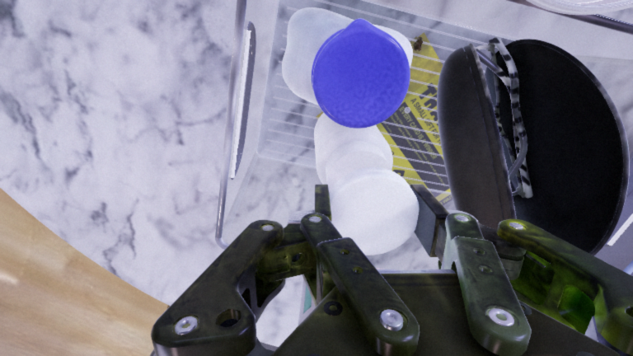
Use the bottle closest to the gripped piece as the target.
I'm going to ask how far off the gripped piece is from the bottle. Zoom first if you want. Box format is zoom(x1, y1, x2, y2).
zoom(300, 110, 440, 250)
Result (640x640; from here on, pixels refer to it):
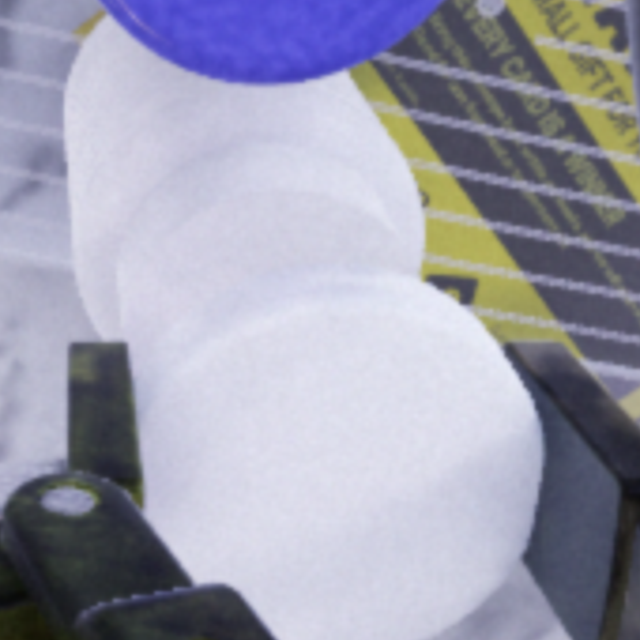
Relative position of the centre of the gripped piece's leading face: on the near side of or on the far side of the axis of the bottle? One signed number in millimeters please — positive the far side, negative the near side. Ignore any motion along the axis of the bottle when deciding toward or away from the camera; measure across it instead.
-0.4
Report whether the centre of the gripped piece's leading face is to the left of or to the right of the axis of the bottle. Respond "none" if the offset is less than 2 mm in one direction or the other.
none
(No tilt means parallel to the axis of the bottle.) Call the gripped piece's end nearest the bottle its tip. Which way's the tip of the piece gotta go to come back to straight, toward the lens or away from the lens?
Toward
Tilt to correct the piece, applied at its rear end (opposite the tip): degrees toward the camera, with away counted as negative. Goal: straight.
-2°
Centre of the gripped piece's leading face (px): [316, 445]
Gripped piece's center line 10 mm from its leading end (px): [332, 492]
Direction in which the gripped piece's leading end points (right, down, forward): [-0.02, -0.43, 0.90]
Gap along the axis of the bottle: 29.6 mm
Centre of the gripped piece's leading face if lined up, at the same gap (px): [315, 449]
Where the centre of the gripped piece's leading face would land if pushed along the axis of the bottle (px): [275, 326]
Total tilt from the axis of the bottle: 2°
